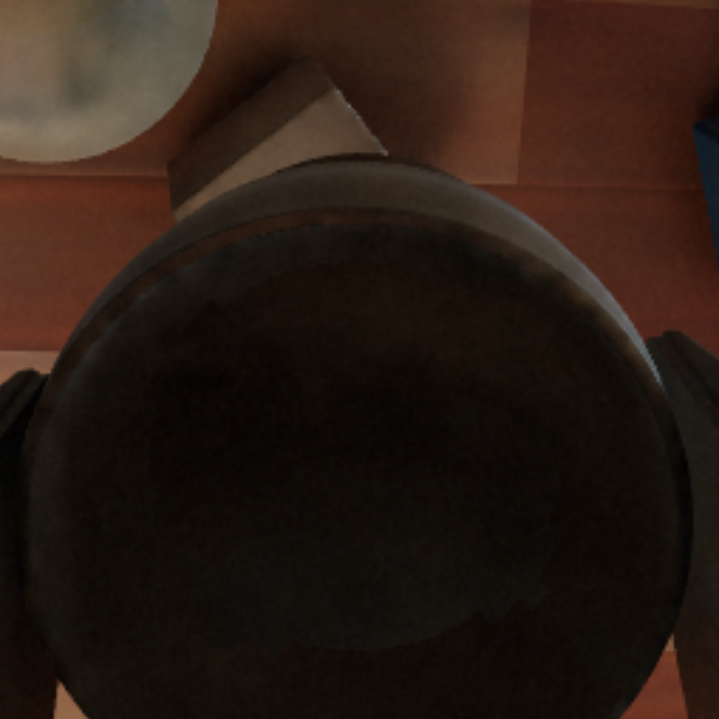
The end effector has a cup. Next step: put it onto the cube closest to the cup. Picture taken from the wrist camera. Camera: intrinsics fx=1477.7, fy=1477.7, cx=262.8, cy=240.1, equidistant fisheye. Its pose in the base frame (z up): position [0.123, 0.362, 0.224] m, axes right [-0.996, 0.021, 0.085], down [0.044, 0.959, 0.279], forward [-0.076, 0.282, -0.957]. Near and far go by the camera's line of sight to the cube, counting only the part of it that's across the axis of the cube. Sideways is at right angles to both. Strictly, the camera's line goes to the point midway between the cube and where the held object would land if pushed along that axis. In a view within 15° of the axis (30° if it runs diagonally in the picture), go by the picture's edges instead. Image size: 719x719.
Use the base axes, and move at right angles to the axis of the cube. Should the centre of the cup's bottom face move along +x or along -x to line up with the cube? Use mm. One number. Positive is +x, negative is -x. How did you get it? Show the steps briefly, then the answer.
Move right ≈ 0.5 mm, along [-0.93, -0.37, 0.00]
Move to the far side ≈ 1.9 mm, along [-0.37, 0.93, 0.00]
x: 0.5 × -0.93 + 1.9 × -0.37 = -1.2 mm
=> -1.2
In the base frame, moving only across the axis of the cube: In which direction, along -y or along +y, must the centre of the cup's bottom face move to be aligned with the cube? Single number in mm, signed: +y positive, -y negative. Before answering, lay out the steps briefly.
Move right ≈ 0.5 mm, along [-0.93, -0.37, 0.00]
Move to the far side ≈ 1.9 mm, along [-0.37, 0.93, 0.00]
y: 0.5 × -0.37 + 1.9 × 0.93 = 1.6 mm
=> 1.6
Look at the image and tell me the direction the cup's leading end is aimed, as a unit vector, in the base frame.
[-0.16, 0.11, -0.98]
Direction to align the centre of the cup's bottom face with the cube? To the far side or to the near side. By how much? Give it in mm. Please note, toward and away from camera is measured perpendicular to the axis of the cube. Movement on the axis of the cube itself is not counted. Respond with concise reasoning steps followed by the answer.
Leading end at (360, 346), cube at (315, 231)
Gap along the axis ≈ 49.7 mm
Pushed straight on, it lands at (306, 220)
Its miss has a component of 13.2 px to the near side
Scale that way ≈ 6.97 px/mm
Offset = 13.2 / 6.97 = 1.9 mm
=> 1.9 mm to the far side
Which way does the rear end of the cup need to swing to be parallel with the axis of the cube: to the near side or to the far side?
Far side
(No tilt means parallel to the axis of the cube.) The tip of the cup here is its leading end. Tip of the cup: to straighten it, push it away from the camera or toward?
Toward
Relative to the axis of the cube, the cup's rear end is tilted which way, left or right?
Left
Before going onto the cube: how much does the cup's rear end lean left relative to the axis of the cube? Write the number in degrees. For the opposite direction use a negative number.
6
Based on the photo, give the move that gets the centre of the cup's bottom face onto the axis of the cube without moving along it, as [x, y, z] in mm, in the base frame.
[-1.2, 1.6, 0.0]
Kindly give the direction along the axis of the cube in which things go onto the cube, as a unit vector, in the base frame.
[0.00, 0.00, -1.00]
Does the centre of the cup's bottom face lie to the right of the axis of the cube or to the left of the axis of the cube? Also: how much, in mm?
0.5 mm left
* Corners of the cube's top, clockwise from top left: (168, 211), (335, 85), (458, 250), (296, 369)
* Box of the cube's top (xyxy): [168, 85, 458, 369]
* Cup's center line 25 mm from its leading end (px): (357, 415)
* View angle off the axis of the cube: 17 degrees
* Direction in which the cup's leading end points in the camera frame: [0.07, -0.17, 0.98]
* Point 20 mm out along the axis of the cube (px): (334, 275)
